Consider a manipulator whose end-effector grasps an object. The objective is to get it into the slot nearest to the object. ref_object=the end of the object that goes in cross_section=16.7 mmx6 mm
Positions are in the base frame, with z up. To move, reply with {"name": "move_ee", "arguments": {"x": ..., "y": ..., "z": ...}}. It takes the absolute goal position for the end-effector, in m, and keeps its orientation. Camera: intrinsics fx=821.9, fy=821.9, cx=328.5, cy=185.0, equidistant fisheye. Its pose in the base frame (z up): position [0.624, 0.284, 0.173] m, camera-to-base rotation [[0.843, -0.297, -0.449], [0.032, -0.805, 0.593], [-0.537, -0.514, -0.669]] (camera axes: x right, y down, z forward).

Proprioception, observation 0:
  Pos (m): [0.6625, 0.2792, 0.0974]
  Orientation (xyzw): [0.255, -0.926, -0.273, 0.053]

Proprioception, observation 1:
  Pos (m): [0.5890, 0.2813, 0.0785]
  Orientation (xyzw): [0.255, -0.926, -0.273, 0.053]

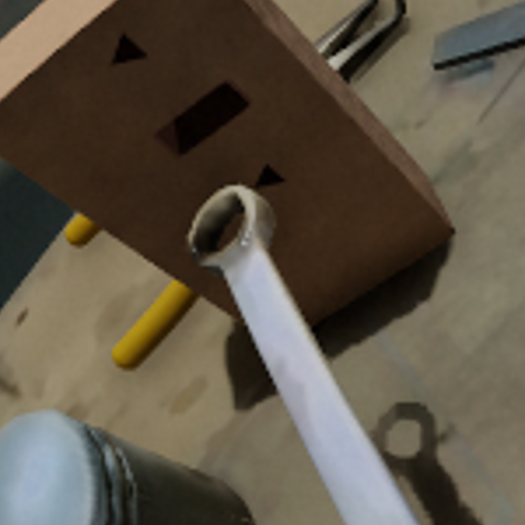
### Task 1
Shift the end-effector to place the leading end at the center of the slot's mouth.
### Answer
{"name": "move_ee", "arguments": {"x": 0.5812, "y": 0.3062, "z": 0.0786}}
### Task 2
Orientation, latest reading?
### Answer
[0.255, -0.926, -0.273, 0.053]
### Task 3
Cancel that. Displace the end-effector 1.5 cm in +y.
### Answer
{"name": "move_ee", "arguments": {"x": 0.5890, "y": 0.2963, "z": 0.0785}}
